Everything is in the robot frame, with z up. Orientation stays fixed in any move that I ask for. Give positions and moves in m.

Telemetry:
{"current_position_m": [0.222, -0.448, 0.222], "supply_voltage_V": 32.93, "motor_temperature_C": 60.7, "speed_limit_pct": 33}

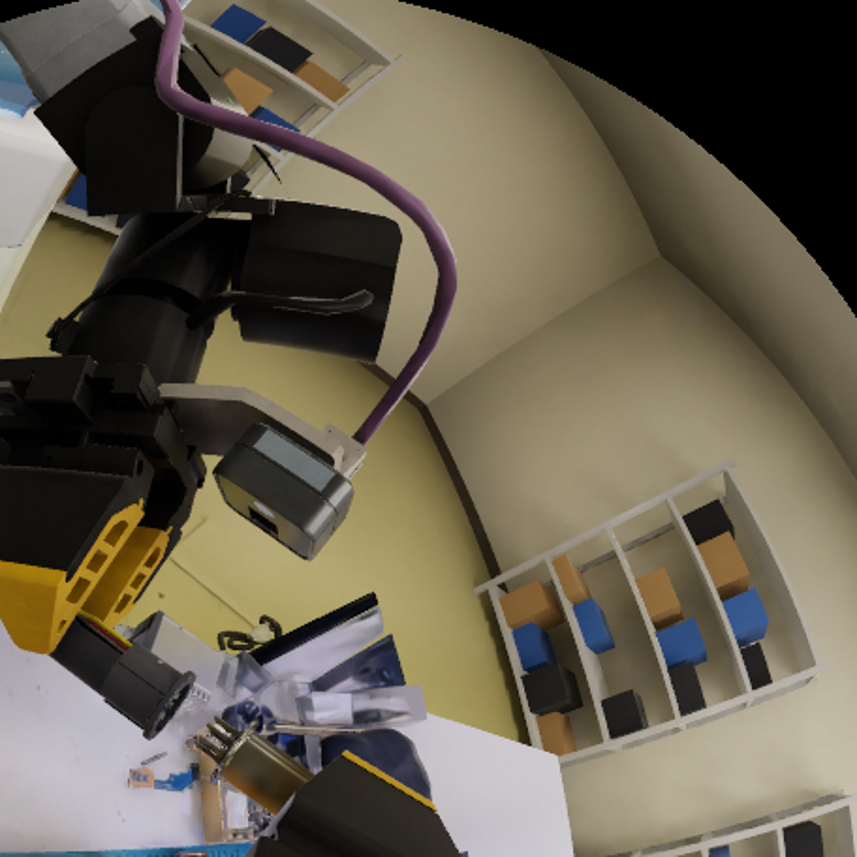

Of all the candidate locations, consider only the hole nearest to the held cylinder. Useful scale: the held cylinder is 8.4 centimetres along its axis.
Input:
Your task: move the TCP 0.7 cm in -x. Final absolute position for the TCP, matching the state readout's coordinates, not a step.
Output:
[0.215, -0.448, 0.222]
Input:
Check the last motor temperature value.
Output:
60.7 C
